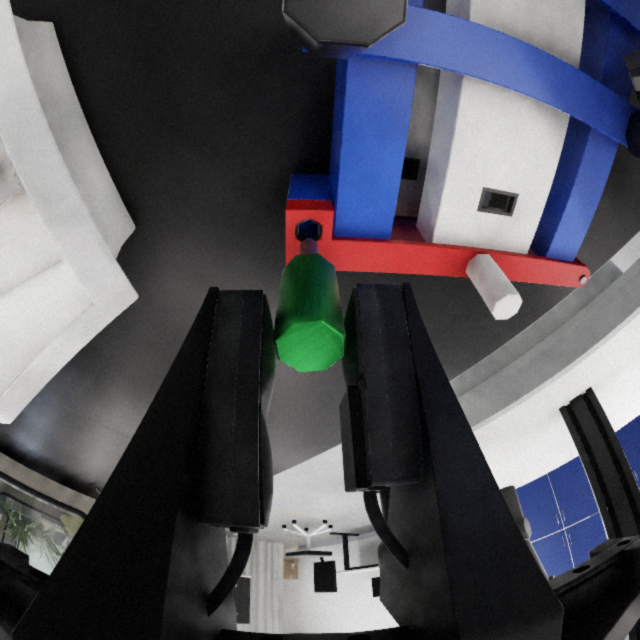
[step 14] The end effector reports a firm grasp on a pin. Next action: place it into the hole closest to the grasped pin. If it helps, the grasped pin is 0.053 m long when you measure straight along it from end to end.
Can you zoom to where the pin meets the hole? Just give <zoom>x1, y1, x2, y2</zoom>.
<zoom>250, 220, 370, 340</zoom>
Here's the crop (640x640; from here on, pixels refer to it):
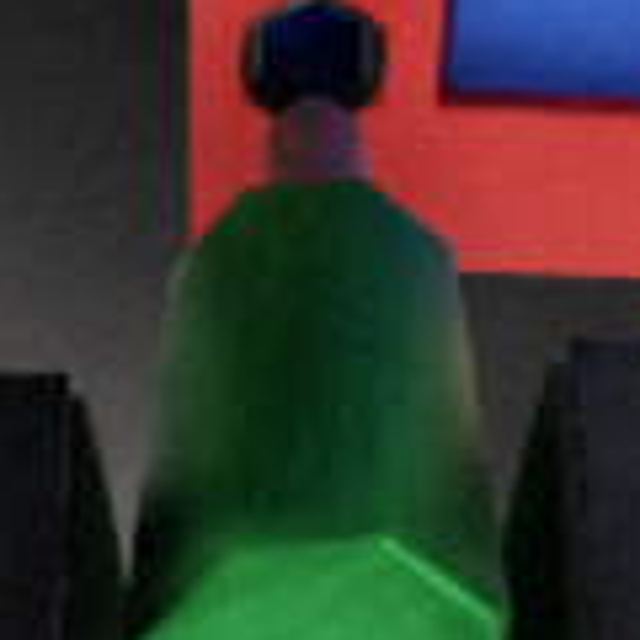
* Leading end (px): (314, 114)
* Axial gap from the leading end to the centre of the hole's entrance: 3.1 mm
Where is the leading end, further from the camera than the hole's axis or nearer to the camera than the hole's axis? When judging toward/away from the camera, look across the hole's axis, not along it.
Further
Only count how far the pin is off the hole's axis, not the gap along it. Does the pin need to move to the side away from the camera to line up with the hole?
No
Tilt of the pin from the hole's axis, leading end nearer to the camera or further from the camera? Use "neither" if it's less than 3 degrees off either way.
Further
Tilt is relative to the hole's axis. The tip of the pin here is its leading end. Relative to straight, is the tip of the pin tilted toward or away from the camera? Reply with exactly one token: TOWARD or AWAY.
AWAY
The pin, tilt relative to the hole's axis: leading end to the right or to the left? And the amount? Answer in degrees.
0 degrees
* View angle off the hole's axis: 27 degrees
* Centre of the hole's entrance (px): (313, 62)
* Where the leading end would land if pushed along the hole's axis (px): (314, 92)
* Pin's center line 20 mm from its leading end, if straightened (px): (316, 293)
